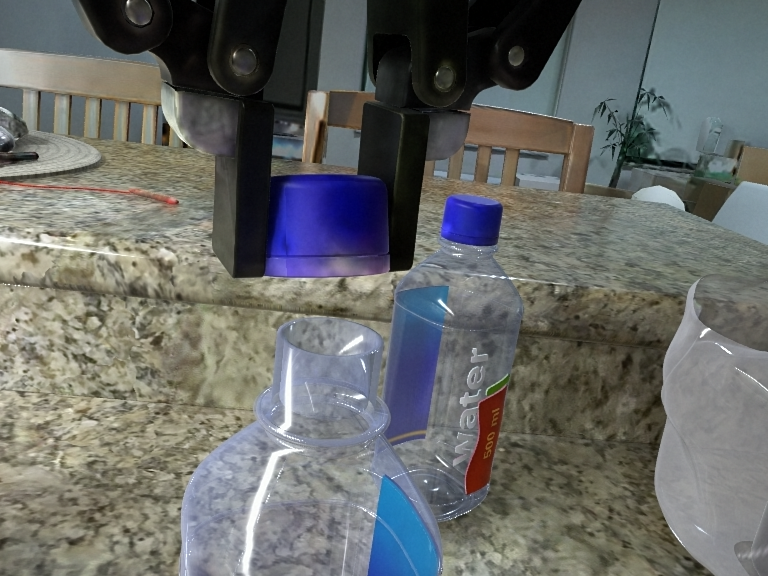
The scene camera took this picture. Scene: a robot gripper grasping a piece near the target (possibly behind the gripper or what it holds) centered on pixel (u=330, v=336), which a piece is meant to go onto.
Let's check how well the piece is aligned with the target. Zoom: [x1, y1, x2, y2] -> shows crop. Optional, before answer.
[170, 140, 440, 410]
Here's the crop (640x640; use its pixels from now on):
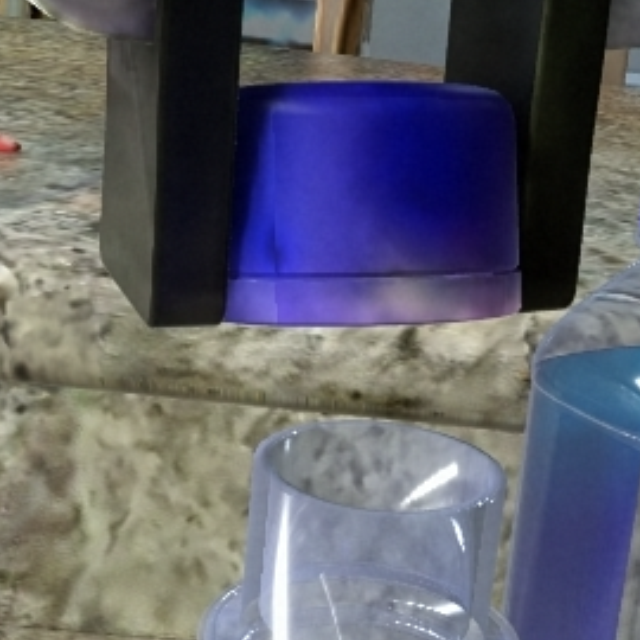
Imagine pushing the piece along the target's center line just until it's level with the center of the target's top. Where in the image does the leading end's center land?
[348, 456]
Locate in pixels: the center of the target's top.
[381, 465]
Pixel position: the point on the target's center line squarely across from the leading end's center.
[396, 321]
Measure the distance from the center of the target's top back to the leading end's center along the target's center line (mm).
15.1 mm
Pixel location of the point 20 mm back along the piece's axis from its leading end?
[357, 105]
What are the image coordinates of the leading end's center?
[361, 313]
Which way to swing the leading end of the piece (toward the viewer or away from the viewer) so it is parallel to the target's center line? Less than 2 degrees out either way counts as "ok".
away
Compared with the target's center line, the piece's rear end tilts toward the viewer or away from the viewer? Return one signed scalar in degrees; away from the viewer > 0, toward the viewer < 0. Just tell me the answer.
12
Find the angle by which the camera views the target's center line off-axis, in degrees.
68 degrees
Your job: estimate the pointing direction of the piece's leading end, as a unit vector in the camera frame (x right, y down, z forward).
[0.01, 0.99, 0.10]
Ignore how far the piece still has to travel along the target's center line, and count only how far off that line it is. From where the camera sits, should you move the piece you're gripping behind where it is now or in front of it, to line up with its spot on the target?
In front
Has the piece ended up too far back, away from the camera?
Yes
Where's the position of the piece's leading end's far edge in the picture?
[368, 302]
